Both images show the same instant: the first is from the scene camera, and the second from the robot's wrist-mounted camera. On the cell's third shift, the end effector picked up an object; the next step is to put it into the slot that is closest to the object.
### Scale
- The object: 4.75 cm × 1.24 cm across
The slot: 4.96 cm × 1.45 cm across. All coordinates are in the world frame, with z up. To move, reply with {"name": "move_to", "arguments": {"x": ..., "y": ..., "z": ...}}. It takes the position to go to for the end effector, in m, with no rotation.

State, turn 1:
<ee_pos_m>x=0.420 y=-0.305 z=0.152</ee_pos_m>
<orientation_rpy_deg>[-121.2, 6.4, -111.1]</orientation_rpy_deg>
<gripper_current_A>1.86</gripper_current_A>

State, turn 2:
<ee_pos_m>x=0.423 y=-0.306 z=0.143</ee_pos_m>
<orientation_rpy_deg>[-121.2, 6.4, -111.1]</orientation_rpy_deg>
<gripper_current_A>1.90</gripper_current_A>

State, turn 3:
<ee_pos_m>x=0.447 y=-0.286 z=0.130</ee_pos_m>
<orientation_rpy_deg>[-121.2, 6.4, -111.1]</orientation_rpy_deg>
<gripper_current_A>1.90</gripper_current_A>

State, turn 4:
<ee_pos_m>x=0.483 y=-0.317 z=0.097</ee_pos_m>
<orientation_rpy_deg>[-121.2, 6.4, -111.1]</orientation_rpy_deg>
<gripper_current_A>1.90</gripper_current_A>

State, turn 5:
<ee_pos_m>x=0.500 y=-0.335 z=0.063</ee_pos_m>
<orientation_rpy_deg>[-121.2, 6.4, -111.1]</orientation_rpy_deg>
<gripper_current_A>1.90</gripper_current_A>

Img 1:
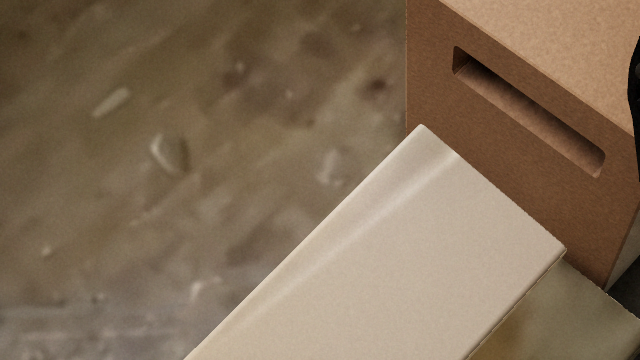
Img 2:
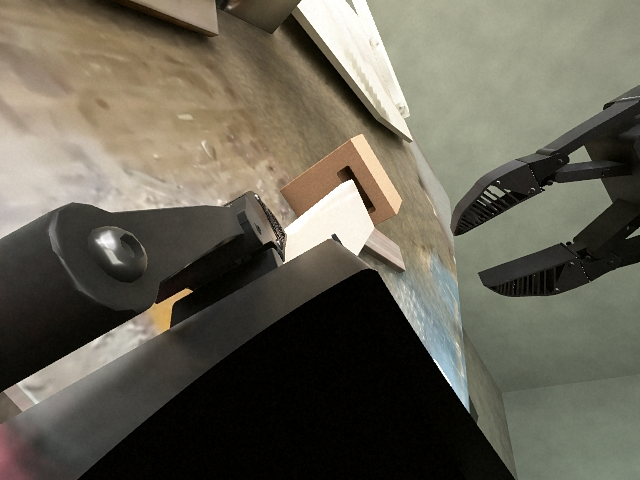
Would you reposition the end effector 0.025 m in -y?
{"name": "move_to", "arguments": {"x": 0.500, "y": -0.360, "z": 0.063}}
